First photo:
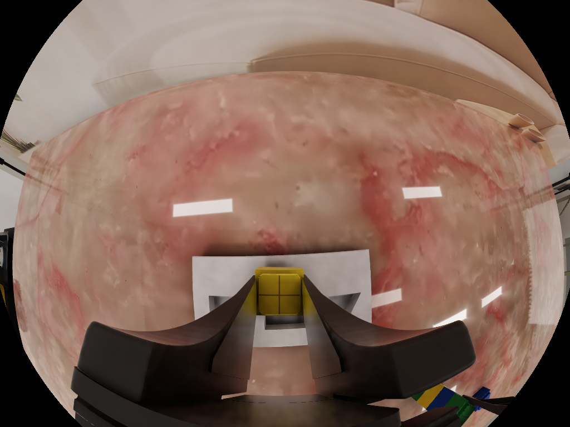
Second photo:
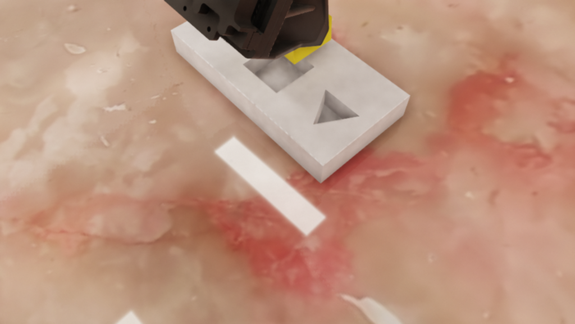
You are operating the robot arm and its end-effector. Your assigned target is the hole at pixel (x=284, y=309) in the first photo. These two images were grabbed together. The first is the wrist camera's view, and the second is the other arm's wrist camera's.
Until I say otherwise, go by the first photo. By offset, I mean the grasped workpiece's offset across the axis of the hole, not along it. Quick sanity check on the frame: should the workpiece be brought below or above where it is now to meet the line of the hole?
Below
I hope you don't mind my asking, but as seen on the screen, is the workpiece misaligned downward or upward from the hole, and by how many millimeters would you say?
Upward, 19.2 mm
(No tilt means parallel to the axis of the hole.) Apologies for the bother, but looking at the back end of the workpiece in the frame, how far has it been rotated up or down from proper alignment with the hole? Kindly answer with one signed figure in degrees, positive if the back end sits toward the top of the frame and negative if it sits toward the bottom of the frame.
-4°
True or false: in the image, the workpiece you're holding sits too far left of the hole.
True
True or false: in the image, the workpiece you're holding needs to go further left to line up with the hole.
False
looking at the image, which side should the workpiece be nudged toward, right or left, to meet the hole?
right
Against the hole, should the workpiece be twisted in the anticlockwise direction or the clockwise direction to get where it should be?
anticlockwise
